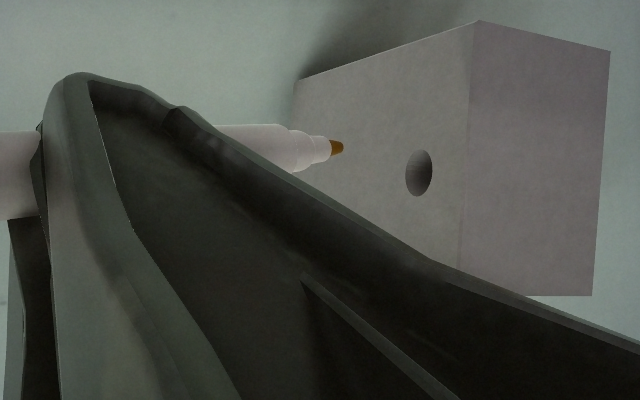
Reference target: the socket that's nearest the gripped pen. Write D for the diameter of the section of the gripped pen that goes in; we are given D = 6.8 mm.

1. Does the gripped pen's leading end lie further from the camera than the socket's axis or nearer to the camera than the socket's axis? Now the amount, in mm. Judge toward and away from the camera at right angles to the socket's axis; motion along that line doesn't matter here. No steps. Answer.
0.7 mm further
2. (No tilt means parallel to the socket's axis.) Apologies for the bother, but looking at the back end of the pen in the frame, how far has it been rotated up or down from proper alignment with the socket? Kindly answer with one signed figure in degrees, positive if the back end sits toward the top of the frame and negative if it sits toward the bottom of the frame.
-7°
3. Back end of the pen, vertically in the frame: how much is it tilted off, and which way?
7°, down
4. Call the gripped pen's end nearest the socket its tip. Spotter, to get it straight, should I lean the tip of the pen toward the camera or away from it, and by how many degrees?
Toward the camera, 28°
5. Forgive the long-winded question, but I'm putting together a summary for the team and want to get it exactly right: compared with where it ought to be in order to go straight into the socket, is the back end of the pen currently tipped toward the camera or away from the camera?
Toward
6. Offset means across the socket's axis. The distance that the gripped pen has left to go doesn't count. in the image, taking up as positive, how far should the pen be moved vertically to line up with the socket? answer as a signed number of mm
-3.1 mm
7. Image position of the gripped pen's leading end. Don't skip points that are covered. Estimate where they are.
[339, 147]
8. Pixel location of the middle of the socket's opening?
[418, 172]
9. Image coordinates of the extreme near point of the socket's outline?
[432, 174]
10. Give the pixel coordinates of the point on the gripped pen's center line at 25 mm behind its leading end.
[241, 155]
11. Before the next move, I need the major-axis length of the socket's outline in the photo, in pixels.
48
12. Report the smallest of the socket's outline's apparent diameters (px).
27
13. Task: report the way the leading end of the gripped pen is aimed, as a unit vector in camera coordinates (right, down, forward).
[0.60, -0.11, 0.79]
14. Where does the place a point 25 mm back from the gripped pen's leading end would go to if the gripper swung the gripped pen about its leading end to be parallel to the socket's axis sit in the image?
[202, 131]
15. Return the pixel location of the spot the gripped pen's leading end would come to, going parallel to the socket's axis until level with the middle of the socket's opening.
[418, 156]
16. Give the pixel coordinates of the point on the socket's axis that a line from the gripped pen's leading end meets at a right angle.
[339, 164]
